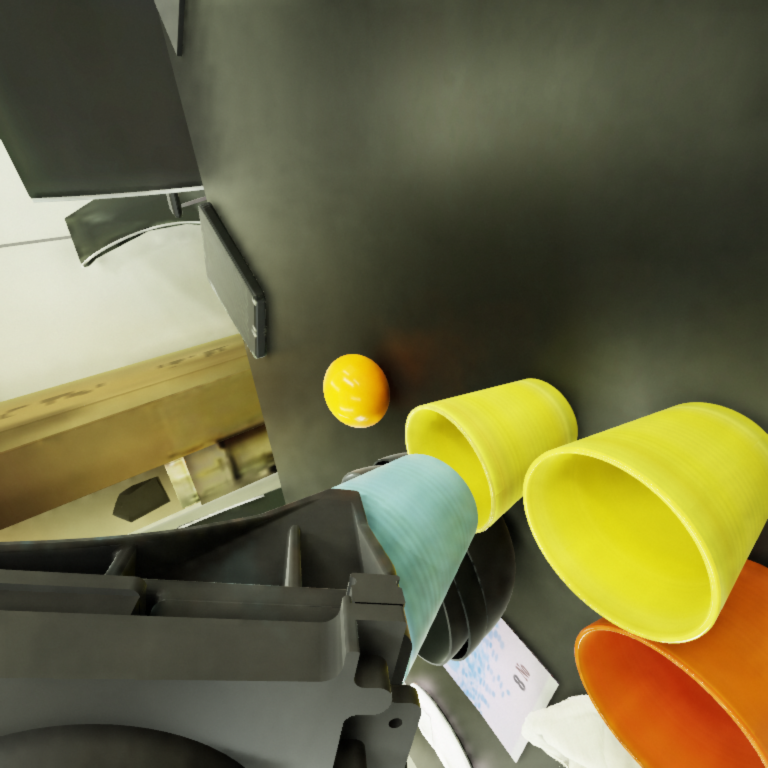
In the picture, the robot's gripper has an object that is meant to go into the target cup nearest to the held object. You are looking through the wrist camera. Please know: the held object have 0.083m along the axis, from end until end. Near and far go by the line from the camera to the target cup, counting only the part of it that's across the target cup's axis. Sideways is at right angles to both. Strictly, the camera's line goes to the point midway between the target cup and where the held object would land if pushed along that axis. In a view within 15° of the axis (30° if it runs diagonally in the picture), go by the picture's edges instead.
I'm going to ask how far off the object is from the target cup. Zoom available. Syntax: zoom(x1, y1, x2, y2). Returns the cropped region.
zoom(300, 350, 590, 640)
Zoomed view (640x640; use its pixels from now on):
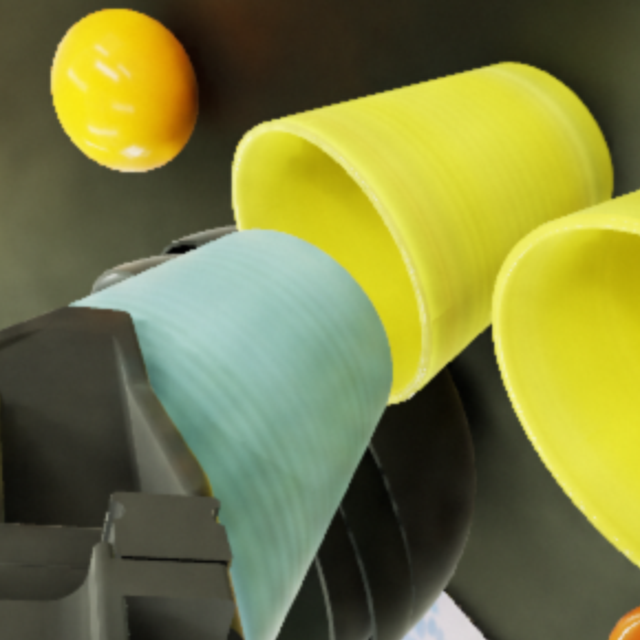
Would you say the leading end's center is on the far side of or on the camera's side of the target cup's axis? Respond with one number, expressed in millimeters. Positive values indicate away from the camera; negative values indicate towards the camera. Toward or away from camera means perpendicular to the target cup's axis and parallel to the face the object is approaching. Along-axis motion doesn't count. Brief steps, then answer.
Leading end at (288, 333), target cup at (318, 263)
Gap along the axis ≈ 21.9 mm
Pushed straight in, it lands at (358, 294)
Its miss has a component of 19.2 px towards the camera
Scale that way ≈ 1.92 px/mm
Offset = 19.2 / 1.92 = 10.0 mm
=> -10.0
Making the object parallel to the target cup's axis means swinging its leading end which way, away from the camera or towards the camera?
Towards
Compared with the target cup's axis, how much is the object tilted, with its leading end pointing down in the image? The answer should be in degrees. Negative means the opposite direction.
-9
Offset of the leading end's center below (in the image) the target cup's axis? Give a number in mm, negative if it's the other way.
11.4
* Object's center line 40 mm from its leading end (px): (192, 427)
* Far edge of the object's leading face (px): (222, 376)
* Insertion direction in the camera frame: [0.84, -0.33, 0.44]
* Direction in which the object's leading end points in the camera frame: [0.58, -0.28, 0.77]
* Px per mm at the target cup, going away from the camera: 1.8
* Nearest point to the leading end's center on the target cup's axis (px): (250, 299)
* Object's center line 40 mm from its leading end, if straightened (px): (144, 414)
